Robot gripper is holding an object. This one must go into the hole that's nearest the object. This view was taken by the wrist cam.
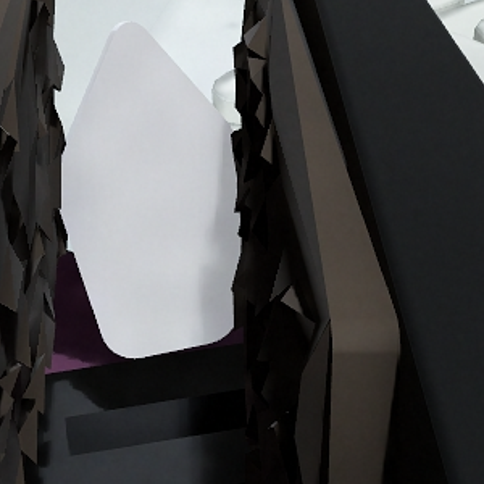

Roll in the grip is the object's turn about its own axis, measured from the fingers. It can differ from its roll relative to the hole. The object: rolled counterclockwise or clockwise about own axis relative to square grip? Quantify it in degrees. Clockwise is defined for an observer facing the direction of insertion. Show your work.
Across its leading end, its midline runs from (104, 354) to (234, 335)
Square in the fingers, that would run from (104, 352) to (235, 337)
So it's rolled about 8° counterclockwise
Answer: Counterclockwise, 8°
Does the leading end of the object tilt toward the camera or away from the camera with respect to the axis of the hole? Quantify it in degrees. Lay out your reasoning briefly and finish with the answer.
Leading end at (169, 345)
20 mm back along its center line: (133, 41)
If it were straight, that would be at (131, 44)
The difference has a component of 4.8 px away from the camera
At about 2.15 px/mm, that's 4.8 / 2.15 = 2.2 mm
Its tail end leans asin(2.2 / 20) = 6° that way, so its leading end points toward the camera
Answer: Toward, 6°
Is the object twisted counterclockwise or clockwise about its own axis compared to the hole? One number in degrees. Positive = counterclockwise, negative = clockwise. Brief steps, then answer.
Across its leading end, its midline runs from (104, 354) to (234, 335)
Matched to the hole, that would run from (104, 354) to (234, 336)
So it's rolled about 1° counterclockwise
Answer: 1
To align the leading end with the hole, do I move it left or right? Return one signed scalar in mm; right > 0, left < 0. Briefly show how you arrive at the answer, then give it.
Leading end at (169, 345), hole at (172, 419)
Gap along the axis ≈ 5.0 mm
Pushed straight in, it lands at (178, 415)
Its miss has a component of 6.3 px right
Scale that way ≈ 15.1 px/mm
Offset = 6.3 / 15.1 = 0.4 mm
Answer: -0.4
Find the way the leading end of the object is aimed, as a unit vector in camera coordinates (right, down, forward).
[0.12, 0.99, 0.10]
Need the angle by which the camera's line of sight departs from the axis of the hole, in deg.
66°
